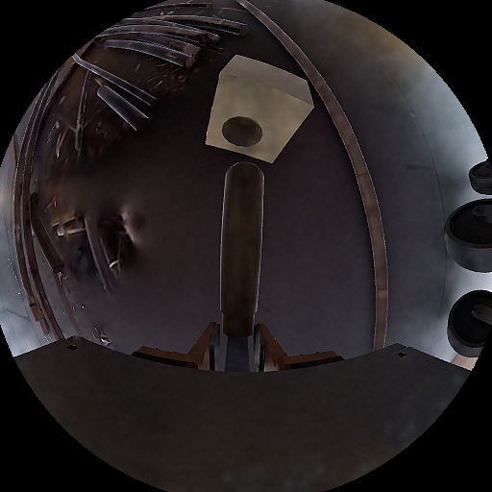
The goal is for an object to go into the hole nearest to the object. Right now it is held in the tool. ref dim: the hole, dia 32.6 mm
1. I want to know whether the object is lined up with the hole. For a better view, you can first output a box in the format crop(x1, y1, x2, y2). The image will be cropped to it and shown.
crop(120, 50, 390, 320)
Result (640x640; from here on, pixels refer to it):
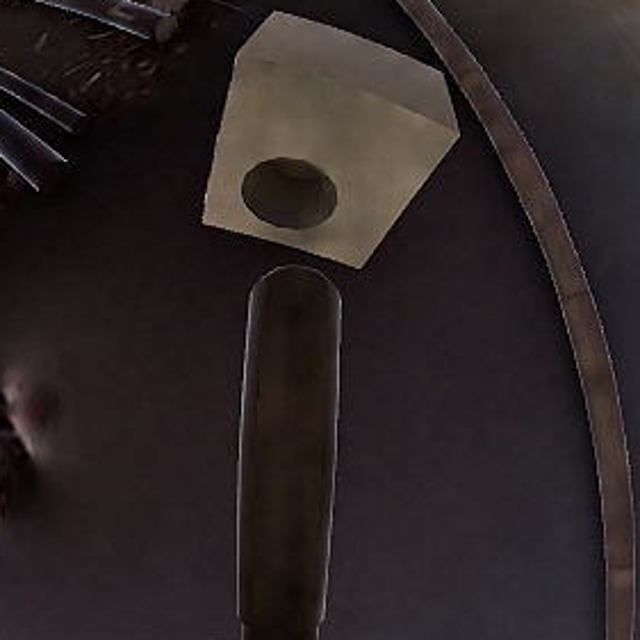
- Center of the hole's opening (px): (288, 195)
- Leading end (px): (296, 281)
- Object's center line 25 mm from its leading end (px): (292, 351)
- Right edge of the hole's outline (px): (337, 206)
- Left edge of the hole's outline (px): (240, 187)
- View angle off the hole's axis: 39 degrees
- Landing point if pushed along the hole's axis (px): (306, 230)
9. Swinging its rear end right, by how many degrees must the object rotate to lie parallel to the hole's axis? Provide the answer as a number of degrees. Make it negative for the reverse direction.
-7
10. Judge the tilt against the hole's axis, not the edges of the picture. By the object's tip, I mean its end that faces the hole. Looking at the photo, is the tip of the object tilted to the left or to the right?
To the left.
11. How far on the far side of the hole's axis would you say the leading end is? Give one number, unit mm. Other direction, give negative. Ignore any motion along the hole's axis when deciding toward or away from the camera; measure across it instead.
14.8
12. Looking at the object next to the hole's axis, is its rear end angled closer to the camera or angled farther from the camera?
Farther
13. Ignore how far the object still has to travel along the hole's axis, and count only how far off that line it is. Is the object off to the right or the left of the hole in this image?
The right
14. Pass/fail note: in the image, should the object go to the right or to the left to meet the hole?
To the left
